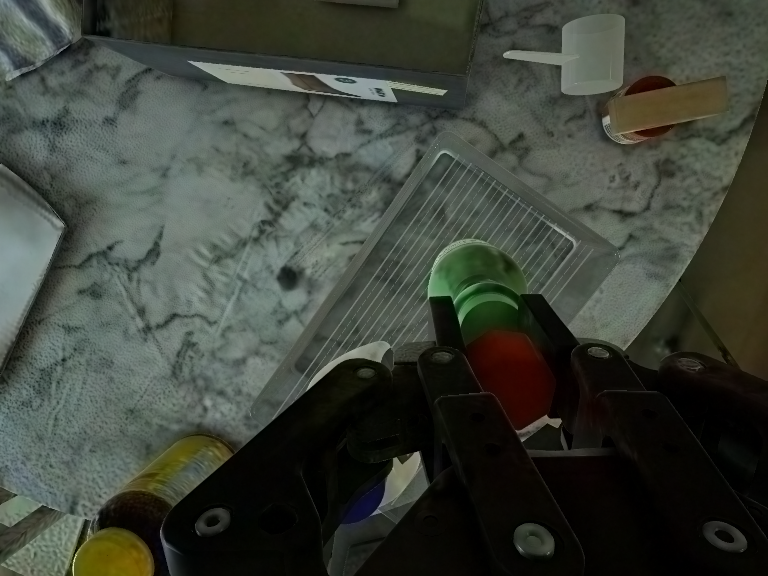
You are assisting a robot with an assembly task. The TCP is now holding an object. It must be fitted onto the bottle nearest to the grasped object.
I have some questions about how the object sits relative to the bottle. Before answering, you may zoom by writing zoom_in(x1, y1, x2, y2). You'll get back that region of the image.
zoom_in(380, 250, 580, 450)
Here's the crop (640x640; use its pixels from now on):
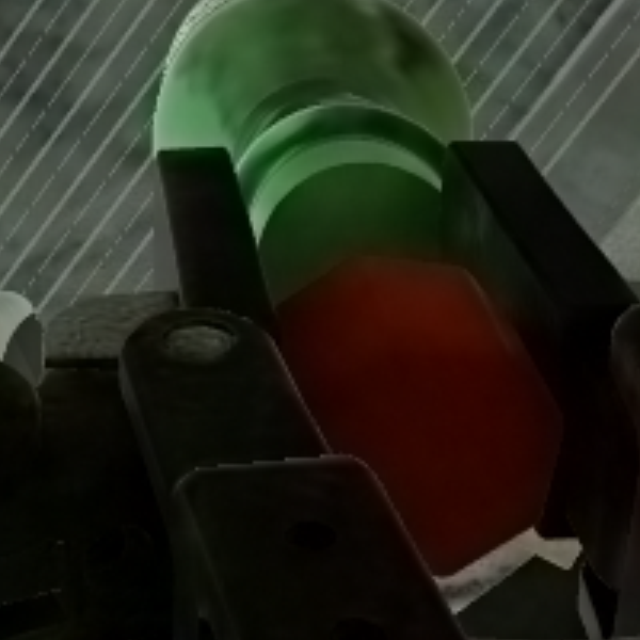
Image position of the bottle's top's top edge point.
(367, 160)
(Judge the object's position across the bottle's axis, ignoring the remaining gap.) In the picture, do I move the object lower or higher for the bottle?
Move it higher in the picture.
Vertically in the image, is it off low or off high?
Low
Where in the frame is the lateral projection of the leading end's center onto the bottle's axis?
(392, 332)
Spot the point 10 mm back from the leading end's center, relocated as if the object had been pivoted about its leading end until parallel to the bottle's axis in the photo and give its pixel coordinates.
(397, 412)
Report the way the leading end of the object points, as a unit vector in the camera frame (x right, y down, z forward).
[-0.01, -0.39, 0.92]
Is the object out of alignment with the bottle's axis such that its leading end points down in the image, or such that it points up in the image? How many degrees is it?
Up, 15 deg
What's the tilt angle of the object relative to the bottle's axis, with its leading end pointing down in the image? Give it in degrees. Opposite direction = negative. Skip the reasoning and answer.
-15
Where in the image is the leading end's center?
(383, 377)
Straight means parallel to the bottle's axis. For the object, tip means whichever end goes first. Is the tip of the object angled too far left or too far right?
Too far left
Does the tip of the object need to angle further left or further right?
Further right
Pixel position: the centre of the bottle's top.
(364, 267)
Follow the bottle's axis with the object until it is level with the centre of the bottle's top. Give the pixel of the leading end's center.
(357, 305)
